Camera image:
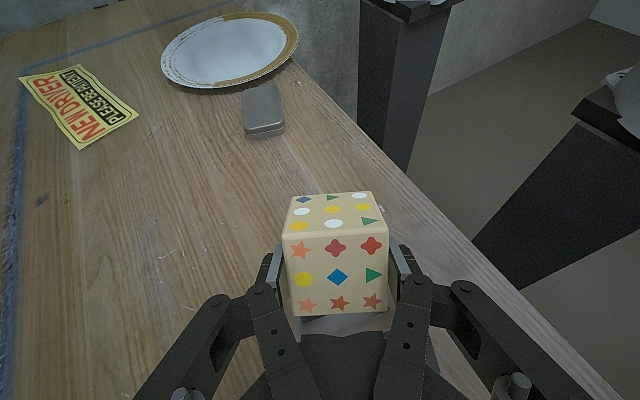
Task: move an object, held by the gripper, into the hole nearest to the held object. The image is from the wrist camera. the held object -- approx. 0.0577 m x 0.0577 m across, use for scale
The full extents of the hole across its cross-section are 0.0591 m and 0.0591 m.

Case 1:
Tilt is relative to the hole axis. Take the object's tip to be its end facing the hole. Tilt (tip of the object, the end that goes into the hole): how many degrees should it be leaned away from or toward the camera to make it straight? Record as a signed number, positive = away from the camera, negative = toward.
-22°
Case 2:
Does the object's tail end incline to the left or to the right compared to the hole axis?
Right
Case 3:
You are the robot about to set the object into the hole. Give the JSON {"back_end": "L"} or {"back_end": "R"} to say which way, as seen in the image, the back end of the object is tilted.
{"back_end": "R"}
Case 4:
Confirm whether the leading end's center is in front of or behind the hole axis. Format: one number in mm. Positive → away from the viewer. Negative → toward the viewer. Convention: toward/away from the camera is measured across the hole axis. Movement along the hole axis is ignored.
-1.3
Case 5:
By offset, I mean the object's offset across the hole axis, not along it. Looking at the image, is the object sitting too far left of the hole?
No
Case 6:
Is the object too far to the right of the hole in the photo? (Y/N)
Y
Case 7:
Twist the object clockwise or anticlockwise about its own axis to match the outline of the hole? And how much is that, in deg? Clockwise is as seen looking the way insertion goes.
Anticlockwise, 11°
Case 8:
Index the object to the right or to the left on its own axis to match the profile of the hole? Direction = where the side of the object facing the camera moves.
Right
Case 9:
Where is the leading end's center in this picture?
(337, 284)
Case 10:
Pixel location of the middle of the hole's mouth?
(337, 307)
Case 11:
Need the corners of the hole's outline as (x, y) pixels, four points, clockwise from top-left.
(296, 305), (365, 281), (391, 309), (298, 344)
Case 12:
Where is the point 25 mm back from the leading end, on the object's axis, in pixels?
(335, 253)
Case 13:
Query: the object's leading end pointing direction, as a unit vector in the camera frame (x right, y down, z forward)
[0.08, 0.92, 0.38]
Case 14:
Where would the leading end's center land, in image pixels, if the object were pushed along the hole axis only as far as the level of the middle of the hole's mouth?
(344, 305)
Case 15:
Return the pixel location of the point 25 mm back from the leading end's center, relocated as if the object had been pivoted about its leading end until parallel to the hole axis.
(327, 250)
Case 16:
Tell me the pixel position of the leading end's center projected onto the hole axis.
(330, 285)
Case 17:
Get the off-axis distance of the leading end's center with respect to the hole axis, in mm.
5.0 mm
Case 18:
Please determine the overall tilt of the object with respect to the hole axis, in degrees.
24°
